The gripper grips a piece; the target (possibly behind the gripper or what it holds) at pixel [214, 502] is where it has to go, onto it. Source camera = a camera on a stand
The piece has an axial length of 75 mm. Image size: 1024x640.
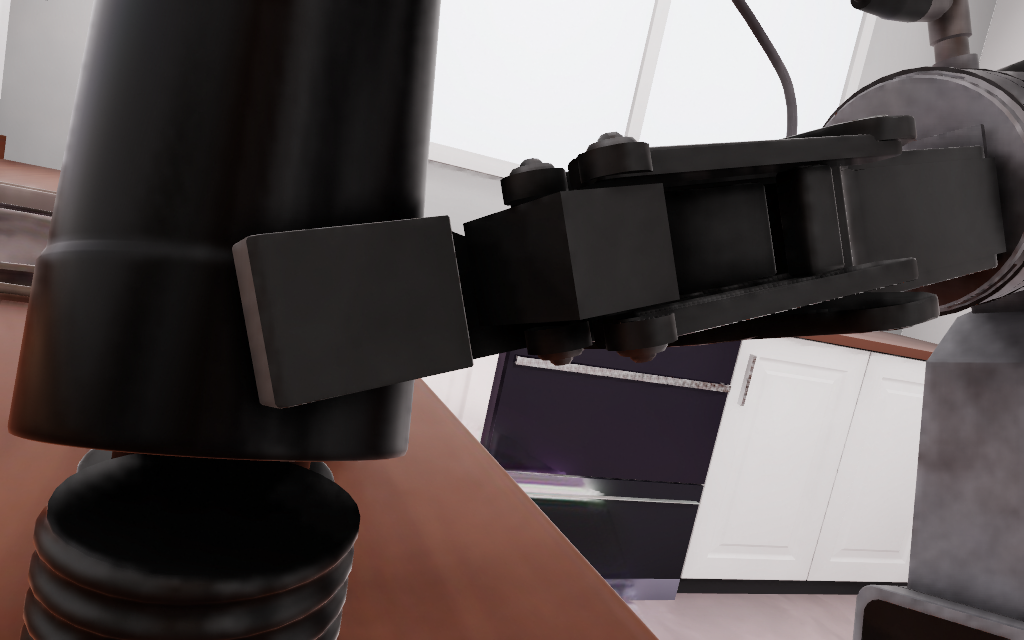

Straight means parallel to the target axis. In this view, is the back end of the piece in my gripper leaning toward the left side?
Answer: Yes

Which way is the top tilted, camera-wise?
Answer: Away from the camera.

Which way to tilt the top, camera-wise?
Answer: Toward the camera.
